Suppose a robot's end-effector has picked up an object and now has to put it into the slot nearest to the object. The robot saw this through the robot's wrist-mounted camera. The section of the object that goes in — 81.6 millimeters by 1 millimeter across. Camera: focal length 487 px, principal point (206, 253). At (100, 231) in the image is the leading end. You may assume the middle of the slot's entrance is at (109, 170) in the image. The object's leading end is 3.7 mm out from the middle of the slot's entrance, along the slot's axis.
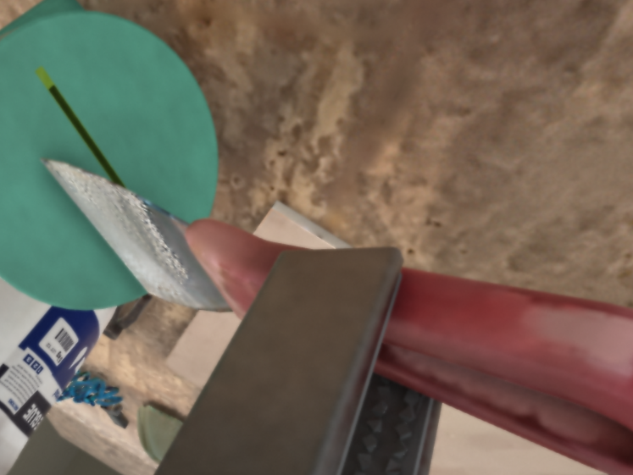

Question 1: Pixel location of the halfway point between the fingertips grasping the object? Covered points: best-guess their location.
(365, 315)

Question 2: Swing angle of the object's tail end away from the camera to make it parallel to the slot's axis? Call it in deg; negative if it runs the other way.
+3

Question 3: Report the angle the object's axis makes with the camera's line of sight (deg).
26°

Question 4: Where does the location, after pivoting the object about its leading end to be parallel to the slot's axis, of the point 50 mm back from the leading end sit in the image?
(164, 253)

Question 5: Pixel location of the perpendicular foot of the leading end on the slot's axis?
(113, 170)

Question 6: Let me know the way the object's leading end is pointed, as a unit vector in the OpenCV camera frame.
[-0.59, -0.17, 0.79]

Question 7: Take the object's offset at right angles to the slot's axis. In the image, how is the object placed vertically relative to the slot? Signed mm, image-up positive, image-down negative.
-27.8 mm

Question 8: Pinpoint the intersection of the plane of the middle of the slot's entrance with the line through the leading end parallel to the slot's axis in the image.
(96, 230)

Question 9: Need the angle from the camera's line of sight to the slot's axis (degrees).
29°

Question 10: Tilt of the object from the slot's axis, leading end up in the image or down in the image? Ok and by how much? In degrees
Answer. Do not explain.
down, 1°

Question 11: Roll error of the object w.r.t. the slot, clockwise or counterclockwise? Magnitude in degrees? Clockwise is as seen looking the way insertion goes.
0°
